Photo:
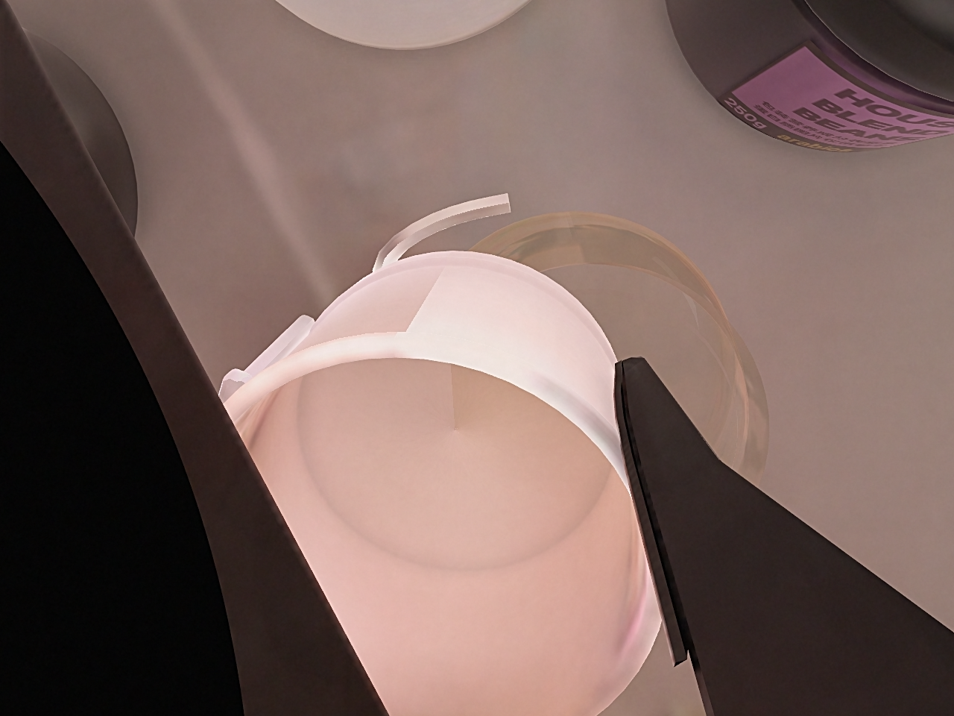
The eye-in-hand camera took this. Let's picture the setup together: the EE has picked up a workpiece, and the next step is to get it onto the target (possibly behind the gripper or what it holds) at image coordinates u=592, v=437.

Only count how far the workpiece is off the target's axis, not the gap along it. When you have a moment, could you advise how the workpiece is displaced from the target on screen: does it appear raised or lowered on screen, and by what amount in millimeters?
Raised, 8 mm
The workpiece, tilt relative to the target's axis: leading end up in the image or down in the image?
Up
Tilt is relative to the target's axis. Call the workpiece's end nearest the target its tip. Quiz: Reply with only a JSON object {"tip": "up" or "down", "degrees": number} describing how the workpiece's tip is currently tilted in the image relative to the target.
{"tip": "up", "degrees": 11}
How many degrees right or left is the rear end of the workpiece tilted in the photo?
3° left.
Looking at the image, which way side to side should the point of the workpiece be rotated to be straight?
Left
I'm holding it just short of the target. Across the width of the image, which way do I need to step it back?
To the right.
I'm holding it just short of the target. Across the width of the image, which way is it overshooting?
To the left.
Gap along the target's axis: 10 mm
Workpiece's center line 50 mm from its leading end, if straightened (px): (431, 500)
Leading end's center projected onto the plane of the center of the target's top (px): (464, 398)
